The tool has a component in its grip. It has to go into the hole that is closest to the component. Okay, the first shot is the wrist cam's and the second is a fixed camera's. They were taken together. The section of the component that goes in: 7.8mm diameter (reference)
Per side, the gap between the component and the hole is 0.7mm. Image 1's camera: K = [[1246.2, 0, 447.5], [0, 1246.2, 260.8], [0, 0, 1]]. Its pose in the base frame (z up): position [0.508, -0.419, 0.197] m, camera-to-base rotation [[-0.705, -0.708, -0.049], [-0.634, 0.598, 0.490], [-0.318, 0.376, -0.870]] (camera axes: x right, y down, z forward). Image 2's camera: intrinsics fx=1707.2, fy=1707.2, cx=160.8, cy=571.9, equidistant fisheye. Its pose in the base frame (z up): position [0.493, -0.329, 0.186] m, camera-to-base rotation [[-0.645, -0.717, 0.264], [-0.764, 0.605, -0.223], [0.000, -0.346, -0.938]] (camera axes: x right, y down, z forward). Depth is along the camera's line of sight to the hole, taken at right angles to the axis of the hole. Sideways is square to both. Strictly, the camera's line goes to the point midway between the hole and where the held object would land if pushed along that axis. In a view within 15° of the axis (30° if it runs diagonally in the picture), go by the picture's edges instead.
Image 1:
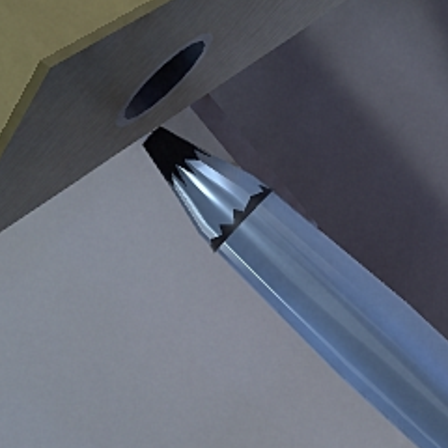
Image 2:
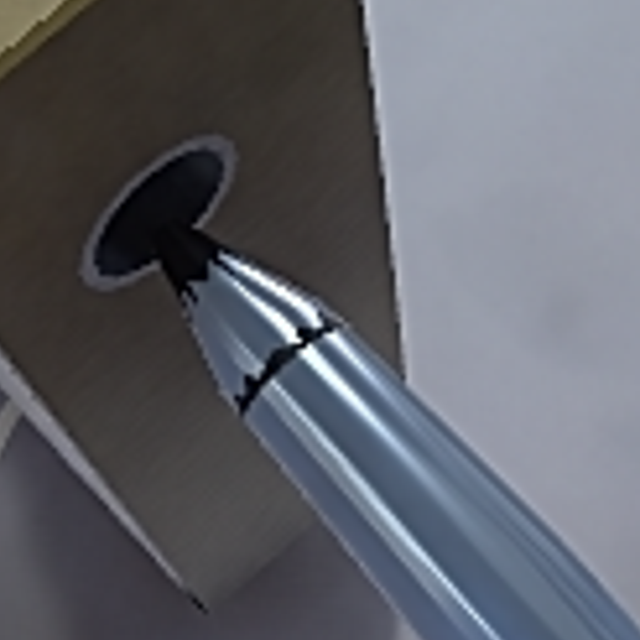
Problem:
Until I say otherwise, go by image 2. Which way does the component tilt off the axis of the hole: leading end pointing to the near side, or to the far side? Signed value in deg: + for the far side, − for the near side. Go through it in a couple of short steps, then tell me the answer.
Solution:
Leading end at (164, 231)
20 mm back along its center line: (425, 517)
If it were straight, that would be at (432, 504)
The difference has a component of 5.5 px to the far side
At about 3.81 px/mm, that's 5.5 / 3.81 = 1.4 mm
Its back end leans asin(1.4 / 20) = 4° that way, so its leading end points to the near side
Final answer: -4
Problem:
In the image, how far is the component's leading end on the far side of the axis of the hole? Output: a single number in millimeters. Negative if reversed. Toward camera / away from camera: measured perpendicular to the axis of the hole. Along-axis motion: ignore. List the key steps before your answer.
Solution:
Image 2: leading end at (164, 231), hole at (160, 214)
Image 1: leading end at (151, 135), hole at (164, 80)
Let g be the gap along the axis, d the offset away from image 2's camera, and s the offset to the right in image 2
s ≈ -0.5 mm
In image 2 it looks 0.8 mm out along the axis: 0.91 g + 0.41 d = 0.8
In image 1 it looks 4.0 mm across the axis (down is positive): -0.82 d - 0.58 s = 4.0
Solving: g = 2.9 mm, d = -4.5 mm
Final answer: -4.5
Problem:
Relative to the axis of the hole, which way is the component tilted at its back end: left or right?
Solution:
left
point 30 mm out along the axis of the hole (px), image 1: (414, 329)
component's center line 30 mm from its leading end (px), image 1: (414, 376)
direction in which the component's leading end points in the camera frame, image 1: [-0.72, -0.68, -0.12]
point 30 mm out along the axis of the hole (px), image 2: (545, 609)
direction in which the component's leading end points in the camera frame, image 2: [-0.64, -0.74, 0.19]
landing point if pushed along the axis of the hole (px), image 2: (128, 195)
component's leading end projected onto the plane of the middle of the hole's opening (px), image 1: (126, 110)
